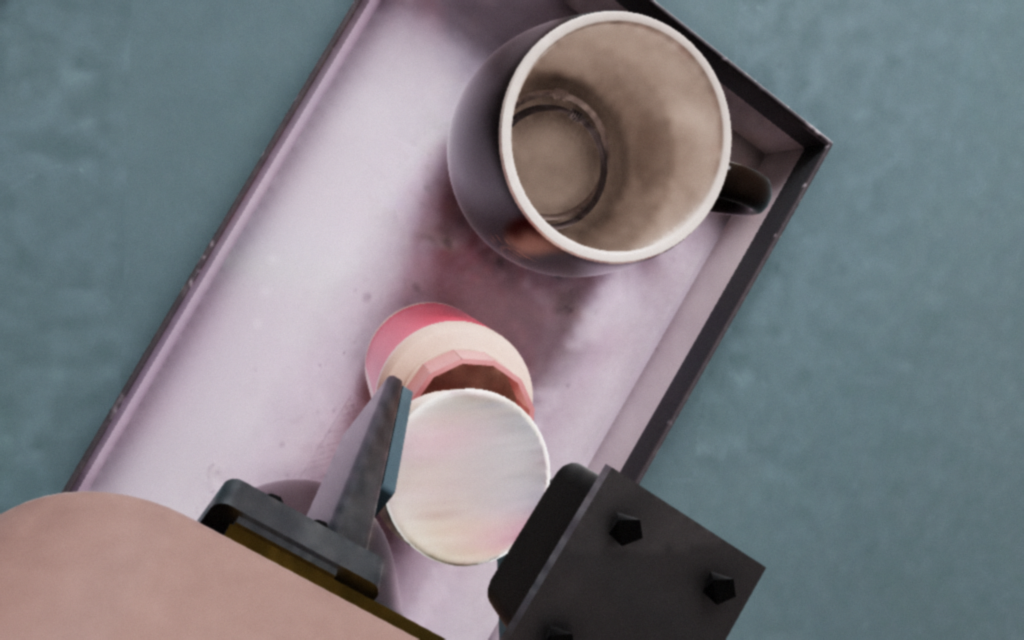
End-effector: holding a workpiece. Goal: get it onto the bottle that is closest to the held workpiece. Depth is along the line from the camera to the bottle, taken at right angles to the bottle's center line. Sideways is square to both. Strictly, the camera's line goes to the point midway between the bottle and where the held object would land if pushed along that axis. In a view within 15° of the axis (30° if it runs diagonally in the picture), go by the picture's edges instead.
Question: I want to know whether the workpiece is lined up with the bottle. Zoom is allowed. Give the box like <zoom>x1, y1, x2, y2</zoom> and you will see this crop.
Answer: <zoom>280, 320, 600, 640</zoom>
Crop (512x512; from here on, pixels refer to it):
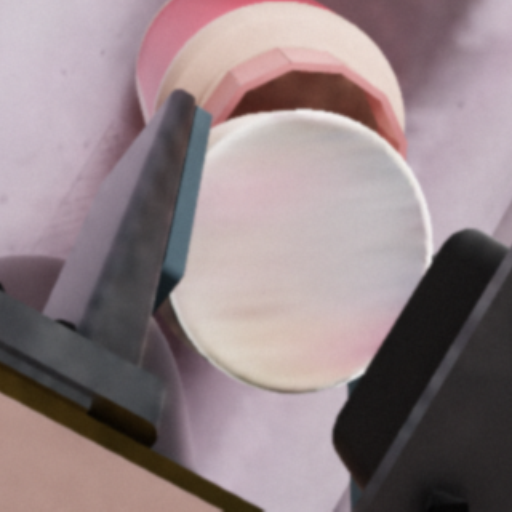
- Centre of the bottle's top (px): [307, 164]
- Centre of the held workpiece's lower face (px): [269, 241]
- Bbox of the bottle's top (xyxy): [203, 62, 406, 263]
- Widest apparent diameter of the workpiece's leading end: 262 px
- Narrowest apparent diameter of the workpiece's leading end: 243 px
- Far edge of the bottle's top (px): [357, 247]
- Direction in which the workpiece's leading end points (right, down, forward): [-0.37, 0.11, 0.92]
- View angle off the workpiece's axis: 18°
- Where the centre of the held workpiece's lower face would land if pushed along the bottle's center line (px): [260, 222]
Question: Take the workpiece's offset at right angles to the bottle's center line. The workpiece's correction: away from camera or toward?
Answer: Toward the camera.
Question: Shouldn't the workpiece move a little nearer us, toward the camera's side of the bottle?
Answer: Yes
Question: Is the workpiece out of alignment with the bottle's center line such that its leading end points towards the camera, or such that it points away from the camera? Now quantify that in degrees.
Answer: Away, 7°
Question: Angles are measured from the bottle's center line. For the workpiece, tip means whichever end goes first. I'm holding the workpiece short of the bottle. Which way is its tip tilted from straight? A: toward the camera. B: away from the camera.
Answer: B
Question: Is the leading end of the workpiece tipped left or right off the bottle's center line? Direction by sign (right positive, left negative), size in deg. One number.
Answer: -14
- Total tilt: 15°
